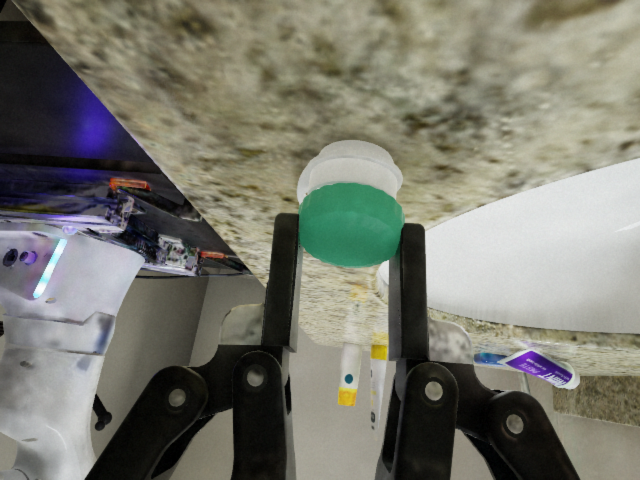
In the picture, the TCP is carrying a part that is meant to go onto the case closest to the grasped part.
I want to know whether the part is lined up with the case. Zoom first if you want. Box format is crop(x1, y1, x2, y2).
crop(270, 140, 450, 320)
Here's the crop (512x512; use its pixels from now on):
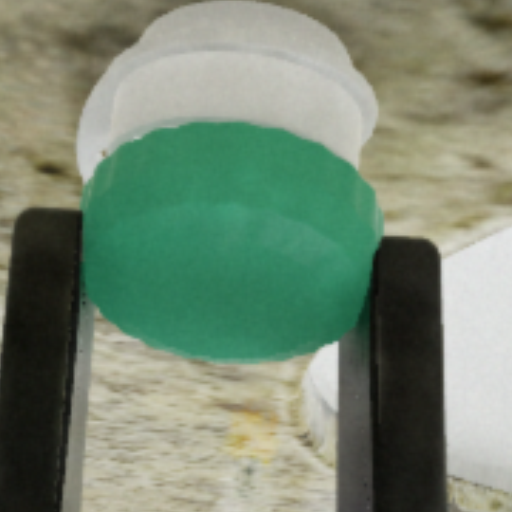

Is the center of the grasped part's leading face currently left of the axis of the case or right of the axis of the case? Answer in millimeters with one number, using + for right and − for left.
1

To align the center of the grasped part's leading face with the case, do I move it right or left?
left

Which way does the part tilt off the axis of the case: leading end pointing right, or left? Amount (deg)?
1° left

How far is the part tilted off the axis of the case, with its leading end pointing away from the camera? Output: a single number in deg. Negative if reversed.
15

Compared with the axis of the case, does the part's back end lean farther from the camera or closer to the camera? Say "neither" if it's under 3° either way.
closer

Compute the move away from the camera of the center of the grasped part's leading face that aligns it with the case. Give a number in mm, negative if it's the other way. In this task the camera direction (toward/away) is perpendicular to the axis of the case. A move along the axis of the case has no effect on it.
0

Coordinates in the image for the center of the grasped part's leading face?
(230, 222)

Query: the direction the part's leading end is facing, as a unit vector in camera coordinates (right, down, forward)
[0.13, -0.82, 0.56]

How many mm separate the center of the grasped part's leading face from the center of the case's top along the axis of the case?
5 mm

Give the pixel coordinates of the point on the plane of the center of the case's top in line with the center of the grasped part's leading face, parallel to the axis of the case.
(235, 176)

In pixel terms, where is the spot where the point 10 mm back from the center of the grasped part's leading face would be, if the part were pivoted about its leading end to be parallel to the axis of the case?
(219, 311)
